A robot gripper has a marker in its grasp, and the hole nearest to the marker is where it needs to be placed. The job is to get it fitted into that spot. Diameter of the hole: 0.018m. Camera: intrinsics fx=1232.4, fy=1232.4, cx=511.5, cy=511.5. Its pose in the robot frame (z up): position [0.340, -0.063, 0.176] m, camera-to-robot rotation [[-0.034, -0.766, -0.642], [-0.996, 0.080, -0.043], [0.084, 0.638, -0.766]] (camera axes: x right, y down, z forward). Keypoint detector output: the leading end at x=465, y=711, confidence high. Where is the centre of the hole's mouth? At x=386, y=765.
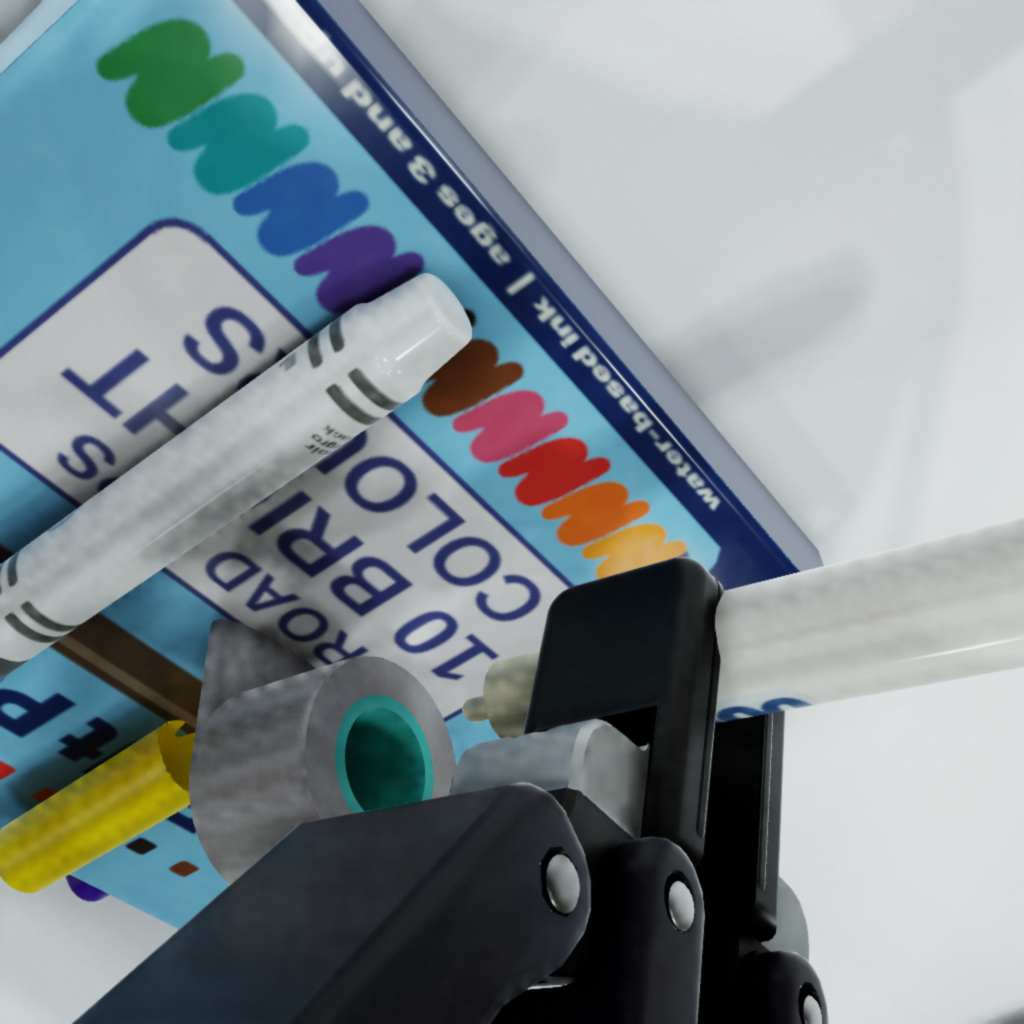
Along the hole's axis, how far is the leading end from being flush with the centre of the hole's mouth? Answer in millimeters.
24.2 mm
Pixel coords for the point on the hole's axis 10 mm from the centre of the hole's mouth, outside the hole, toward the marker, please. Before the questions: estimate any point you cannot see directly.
x=436, y=753
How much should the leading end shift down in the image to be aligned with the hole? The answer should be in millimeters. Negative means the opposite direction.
+4.7
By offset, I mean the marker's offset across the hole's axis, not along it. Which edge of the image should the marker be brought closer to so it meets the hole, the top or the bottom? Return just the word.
bottom
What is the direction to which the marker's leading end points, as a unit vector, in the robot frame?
[-0.52, 0.79, -0.33]
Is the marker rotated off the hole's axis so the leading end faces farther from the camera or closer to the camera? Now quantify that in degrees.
0.6° farther
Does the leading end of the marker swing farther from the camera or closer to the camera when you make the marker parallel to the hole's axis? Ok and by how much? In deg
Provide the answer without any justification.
0.6° closer
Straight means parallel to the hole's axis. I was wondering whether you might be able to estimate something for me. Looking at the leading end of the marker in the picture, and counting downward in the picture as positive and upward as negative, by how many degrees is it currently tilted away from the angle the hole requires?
-2.2°
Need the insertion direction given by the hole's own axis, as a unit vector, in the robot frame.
[-0.54, 0.79, -0.29]
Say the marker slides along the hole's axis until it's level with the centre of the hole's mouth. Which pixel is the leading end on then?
x=338, y=745
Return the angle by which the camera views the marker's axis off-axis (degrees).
52.1
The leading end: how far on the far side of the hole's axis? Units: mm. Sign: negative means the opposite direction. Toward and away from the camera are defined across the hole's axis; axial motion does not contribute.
-9.3
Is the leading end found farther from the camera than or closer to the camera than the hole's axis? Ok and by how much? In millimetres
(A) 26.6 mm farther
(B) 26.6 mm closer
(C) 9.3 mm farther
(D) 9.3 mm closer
D
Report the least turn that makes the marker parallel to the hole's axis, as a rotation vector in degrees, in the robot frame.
[2, 1, 1]
